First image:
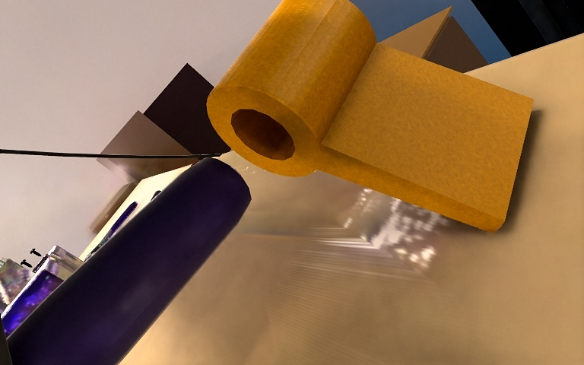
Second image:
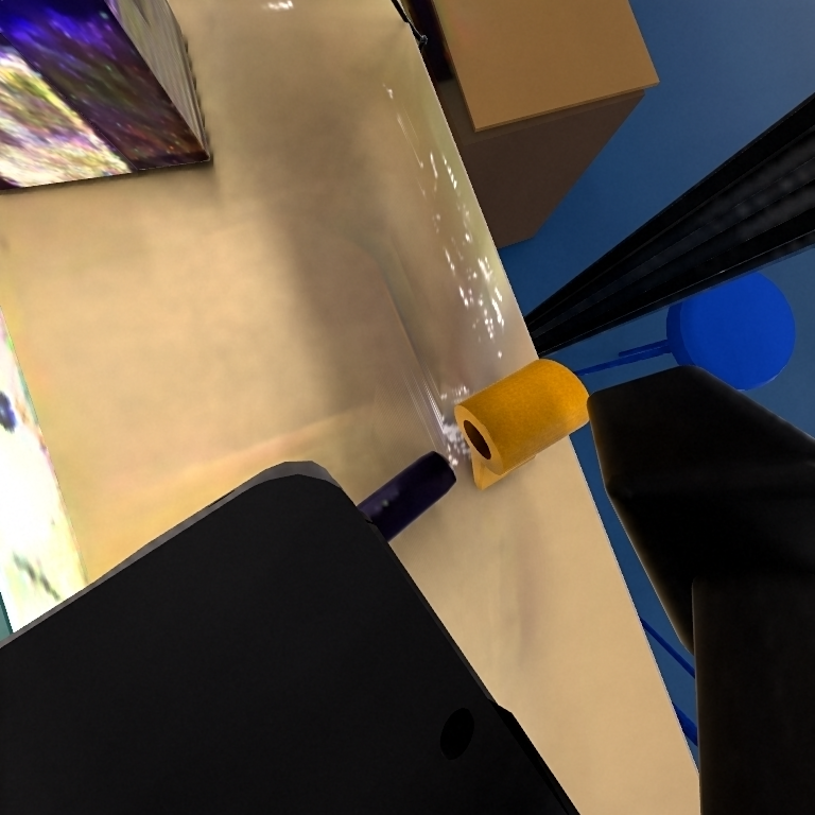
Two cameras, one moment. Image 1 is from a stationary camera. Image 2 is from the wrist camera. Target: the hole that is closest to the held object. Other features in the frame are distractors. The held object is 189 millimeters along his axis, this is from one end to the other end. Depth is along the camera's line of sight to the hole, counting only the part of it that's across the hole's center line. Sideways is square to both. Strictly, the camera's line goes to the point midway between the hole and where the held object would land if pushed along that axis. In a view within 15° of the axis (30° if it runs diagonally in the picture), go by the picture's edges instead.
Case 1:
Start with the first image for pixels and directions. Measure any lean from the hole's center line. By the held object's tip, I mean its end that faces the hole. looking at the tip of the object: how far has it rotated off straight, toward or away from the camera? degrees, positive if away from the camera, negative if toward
+7°
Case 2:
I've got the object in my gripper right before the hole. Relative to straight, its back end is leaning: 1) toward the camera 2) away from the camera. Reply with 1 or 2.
1
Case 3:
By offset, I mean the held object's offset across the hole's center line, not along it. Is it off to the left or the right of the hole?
left
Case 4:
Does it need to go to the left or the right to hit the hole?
right
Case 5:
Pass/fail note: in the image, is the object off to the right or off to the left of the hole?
Off to the left
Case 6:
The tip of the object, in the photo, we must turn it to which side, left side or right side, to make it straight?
left
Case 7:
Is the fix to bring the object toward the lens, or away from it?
Away from the lens, 3.1 mm.
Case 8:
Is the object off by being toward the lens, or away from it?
Toward the lens, 3.1 mm.
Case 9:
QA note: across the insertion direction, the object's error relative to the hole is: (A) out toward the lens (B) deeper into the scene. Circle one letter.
A
